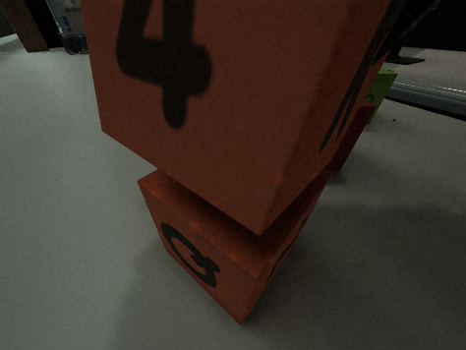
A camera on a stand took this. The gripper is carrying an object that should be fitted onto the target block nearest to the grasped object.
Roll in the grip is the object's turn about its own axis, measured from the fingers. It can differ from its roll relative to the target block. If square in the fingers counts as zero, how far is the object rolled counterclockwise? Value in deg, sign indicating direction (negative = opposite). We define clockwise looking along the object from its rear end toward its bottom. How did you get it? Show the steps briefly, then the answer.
Across its bottom, its midline runs from [175, 124] to [308, 185]
Square in the fingers, that would run from [175, 124] to [308, 185]
So it's rolled about 0°
Answer: 0
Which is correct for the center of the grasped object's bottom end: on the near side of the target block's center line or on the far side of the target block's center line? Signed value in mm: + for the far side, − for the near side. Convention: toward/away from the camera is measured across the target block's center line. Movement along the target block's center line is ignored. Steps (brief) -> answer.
Bottom at [227, 148], target block at [236, 176]
Gap along the axis ≈ 12.0 mm
Pushed straight on, it lands at [227, 179]
Its miss has a component of 3.4 px to the near side
Scale that way ≈ 1.85 px/mm
Offset = 3.4 / 1.85 = 1.8 mm
Answer: -1.8
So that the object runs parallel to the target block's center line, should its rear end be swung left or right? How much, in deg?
9 deg left
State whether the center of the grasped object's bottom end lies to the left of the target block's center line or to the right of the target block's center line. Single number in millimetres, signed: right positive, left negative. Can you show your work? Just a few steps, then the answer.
Bottom at [227, 148], target block at [236, 176]
Gap along the axis ≈ 12.0 mm
Pushed straight on, it lands at [227, 179]
Its miss has a component of 9.3 px left
Scale that way ≈ 2.88 px/mm
Offset = 9.3 / 2.88 = 3.2 mm
Answer: -3.2
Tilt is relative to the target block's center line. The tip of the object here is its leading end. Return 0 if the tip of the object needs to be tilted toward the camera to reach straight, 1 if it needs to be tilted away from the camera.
1
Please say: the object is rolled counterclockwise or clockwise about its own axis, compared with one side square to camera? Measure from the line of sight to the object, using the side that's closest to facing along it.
Clockwise
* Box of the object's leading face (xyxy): [101, 120, 330, 238]
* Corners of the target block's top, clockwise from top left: [134, 180], [226, 130], [333, 171], [258, 281]
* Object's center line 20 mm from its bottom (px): [243, 70]
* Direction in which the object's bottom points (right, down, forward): [-0.17, 0.83, 0.53]
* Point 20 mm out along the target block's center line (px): [240, 120]
